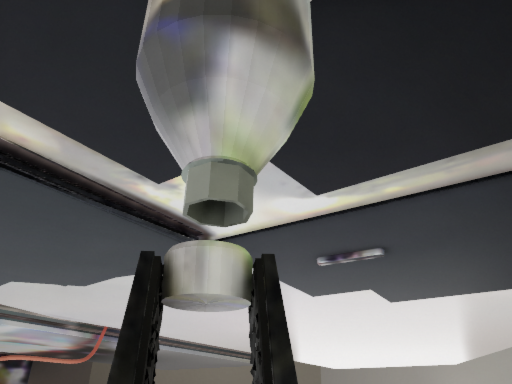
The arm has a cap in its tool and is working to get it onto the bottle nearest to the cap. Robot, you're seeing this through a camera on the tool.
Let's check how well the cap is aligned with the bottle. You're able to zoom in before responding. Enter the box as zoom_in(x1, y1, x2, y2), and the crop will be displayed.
zoom_in(110, 140, 310, 340)
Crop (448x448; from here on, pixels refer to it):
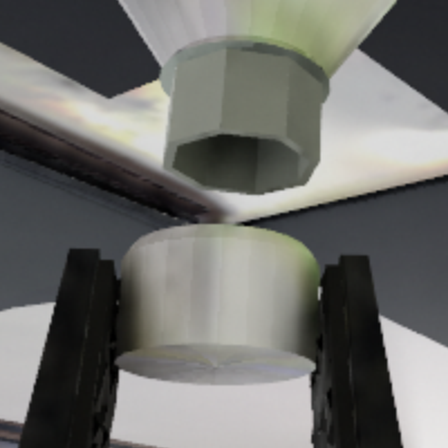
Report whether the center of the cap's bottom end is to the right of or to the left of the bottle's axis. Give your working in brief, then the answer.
Leading end at (222, 254), bottle at (241, 164)
Gap along the axis ≈ 11.1 mm
Pushed straight on, it lands at (227, 184)
Its miss has a component of 12.2 px left
Scale that way ≈ 6.72 px/mm
Offset = 12.2 / 6.72 = 1.8 mm
Answer: Left
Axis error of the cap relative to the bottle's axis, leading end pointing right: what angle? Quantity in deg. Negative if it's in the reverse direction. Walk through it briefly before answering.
Leading end at (222, 254)
10 mm back along its center line: (218, 321)
If it were straight, that would be at (217, 320)
The difference has a component of 1.3 px right
At about 7.04 px/mm, that's 1.3 / 7.04 = 0.2 mm
Its rear end leans asin(0.2 / 10) = 1° that way, so its leading end points left
Answer: -1
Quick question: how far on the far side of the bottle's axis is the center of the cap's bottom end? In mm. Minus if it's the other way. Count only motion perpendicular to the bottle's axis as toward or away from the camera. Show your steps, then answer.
Leading end at (222, 254), bottle at (241, 164)
Gap along the axis ≈ 11.1 mm
Pushed straight on, it lands at (227, 184)
Its miss has a component of 21.1 px to the far side
Scale that way ≈ 2.7 px/mm
Offset = 21.1 / 2.7 = 7.8 mm
Answer: +7.8
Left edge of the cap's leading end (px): (126, 250)
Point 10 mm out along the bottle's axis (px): (236, 228)
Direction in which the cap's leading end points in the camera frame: [0.00, -0.90, 0.44]
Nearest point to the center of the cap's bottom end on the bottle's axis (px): (236, 236)
